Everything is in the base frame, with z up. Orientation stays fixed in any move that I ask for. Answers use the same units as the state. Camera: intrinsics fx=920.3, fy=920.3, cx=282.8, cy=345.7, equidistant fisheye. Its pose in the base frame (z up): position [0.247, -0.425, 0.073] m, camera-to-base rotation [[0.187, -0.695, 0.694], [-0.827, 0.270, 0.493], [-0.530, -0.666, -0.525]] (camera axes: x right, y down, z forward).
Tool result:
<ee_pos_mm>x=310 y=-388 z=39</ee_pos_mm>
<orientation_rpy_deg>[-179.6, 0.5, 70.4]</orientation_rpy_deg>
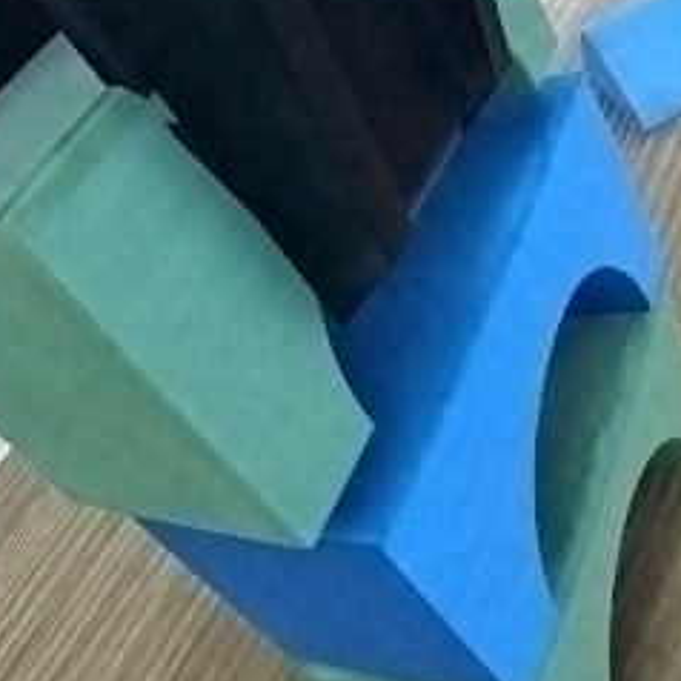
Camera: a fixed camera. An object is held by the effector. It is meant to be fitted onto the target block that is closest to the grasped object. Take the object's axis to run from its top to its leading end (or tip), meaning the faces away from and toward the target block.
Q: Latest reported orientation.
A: [-179.6, 0.5, 70.4]
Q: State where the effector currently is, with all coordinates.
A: x=310 y=-388 z=39
